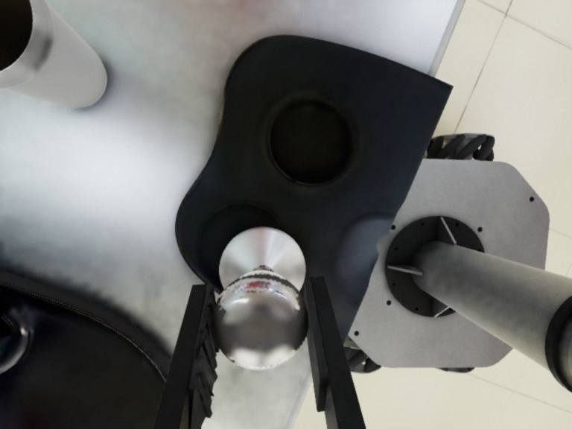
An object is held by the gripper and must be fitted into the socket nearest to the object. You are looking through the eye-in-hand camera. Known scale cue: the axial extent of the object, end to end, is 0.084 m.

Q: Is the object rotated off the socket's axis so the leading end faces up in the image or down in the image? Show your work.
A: Leading end at (262, 268)
50 mm back along its center line: (261, 298)
If it were straight, that would be at (261, 292)
The difference has a component of 6.5 px down in the image
At about 1.86 px/mm, that's 6.5 / 1.86 = 3.5 mm
Its rear end leans asin(3.5 / 50) = 4° that way, so its leading end points up in the image
So: up

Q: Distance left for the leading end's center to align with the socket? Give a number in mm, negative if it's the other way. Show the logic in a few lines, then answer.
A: Leading end at (262, 268), socket at (243, 248)
Gap along the axis ≈ 11.2 mm
Pushed straight in, it lands at (263, 264)
Its miss has a component of 19.8 px right
Scale that way ≈ 1.39 px/mm
Offset = 19.8 / 1.39 = 14.2 mm
So: 14.2

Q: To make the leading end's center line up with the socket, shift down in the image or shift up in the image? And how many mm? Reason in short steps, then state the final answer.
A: Leading end at (262, 268), socket at (243, 248)
Gap along the axis ≈ 11.2 mm
Pushed straight in, it lands at (263, 264)
Its miss has a component of 16.4 px down in the image
Scale that way ≈ 1.37 px/mm
Offset = 16.4 / 1.37 = 12.0 mm
So: 12.0 mm up
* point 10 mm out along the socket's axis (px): (242, 250)
